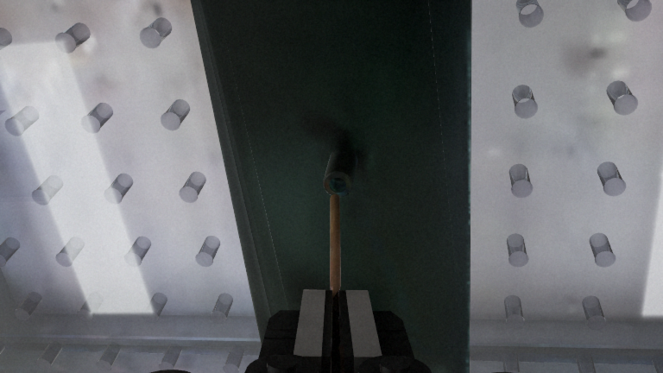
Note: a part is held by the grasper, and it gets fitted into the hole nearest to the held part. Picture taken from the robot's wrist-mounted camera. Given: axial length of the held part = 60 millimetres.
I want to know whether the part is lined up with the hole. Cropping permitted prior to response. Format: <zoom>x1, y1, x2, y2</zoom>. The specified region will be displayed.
<zoom>260, 170, 410, 320</zoom>
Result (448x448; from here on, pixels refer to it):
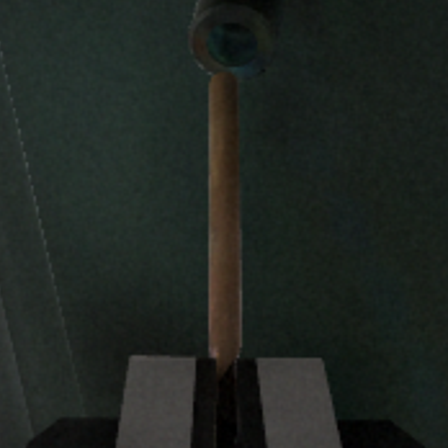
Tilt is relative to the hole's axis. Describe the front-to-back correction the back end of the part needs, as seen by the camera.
Leaning toward the camera
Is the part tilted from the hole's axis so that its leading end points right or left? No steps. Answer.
left
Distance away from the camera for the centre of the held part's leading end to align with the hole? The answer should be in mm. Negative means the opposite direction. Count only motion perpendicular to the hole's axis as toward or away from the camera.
0.1
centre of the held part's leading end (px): (224, 80)
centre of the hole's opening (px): (232, 45)
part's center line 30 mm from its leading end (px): (225, 373)
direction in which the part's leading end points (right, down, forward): [0.00, -0.73, 0.69]
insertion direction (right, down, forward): [0.13, -0.51, 0.85]
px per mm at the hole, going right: 11.3
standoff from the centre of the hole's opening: 6.1 mm
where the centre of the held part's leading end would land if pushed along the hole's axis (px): (233, 44)
